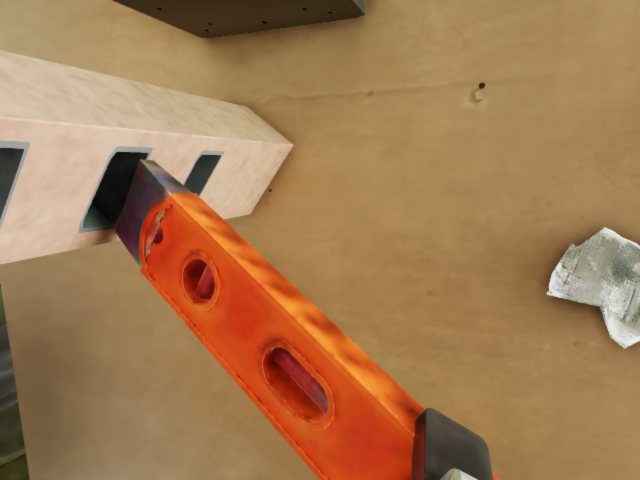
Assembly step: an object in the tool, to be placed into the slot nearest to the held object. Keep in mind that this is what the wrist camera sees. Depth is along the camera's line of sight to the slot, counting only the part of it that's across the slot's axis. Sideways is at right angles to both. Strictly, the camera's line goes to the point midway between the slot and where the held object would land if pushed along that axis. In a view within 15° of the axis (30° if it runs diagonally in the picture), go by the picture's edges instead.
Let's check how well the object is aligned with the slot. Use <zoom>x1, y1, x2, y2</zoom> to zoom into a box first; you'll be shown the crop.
<zoom>0, 90, 360, 450</zoom>
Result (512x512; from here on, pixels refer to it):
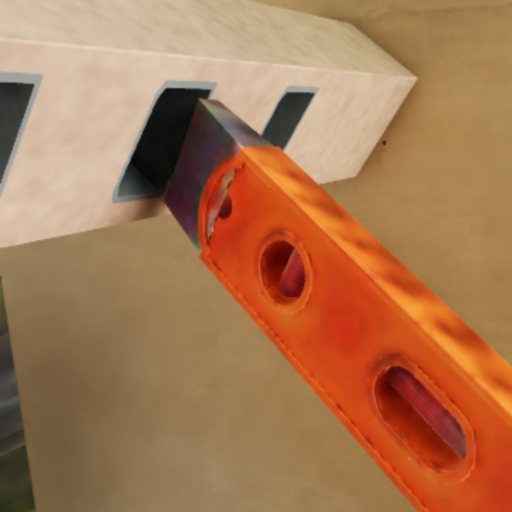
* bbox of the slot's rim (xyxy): [112, 87, 212, 199]
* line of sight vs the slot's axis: 55.4°
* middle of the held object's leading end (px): (188, 150)

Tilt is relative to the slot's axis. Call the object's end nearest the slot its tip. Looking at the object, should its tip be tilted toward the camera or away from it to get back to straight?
toward

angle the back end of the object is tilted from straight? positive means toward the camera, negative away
+10.3°
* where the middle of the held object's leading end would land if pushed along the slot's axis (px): (179, 141)
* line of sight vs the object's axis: 46.8°

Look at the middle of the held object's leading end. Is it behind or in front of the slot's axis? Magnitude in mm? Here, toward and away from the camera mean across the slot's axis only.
behind, 5 mm

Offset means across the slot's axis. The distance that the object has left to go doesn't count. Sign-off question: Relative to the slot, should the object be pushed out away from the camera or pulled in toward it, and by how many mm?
In toward the camera, 5 mm
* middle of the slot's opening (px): (162, 143)
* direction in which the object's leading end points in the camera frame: [-0.71, -0.60, 0.37]
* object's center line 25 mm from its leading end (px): (231, 193)
